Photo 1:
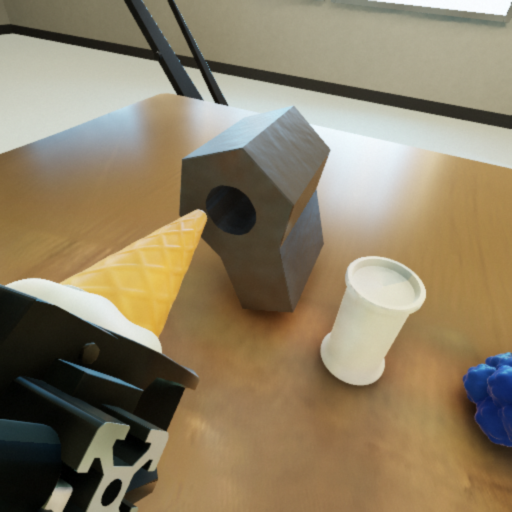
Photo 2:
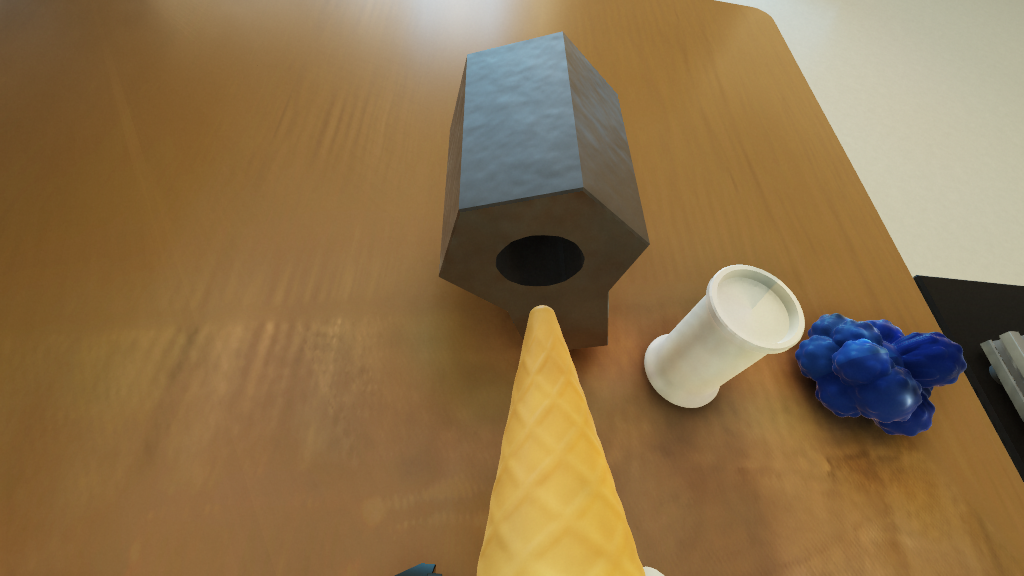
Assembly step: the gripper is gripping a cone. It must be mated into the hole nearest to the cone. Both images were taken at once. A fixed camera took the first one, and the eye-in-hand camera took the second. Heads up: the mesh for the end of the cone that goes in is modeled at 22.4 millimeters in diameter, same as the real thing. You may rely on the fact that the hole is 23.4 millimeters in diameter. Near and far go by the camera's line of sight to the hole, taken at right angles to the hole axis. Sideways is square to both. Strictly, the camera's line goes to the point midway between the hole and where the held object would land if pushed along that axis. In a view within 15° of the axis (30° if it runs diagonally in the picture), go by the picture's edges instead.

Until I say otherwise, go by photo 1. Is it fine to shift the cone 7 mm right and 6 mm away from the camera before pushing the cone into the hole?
Not yet. Tilt the cone's back end 3° left and 2° towards the camera, pivoting on its leading end. Then make that move, and slide it straight in.
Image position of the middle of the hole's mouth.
(230, 211)
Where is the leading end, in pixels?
(202, 213)
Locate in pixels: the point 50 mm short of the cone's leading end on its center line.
(109, 317)
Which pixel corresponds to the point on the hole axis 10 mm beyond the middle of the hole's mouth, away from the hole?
(219, 223)
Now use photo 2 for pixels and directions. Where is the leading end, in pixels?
(541, 307)
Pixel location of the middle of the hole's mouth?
(539, 262)
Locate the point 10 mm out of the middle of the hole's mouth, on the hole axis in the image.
(541, 295)
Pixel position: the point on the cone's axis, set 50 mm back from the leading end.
(558, 561)
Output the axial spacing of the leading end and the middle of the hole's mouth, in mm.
19 mm
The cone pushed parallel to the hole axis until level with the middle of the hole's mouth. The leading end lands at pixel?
(537, 241)
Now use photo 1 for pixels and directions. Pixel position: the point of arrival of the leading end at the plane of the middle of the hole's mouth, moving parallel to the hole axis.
(225, 191)
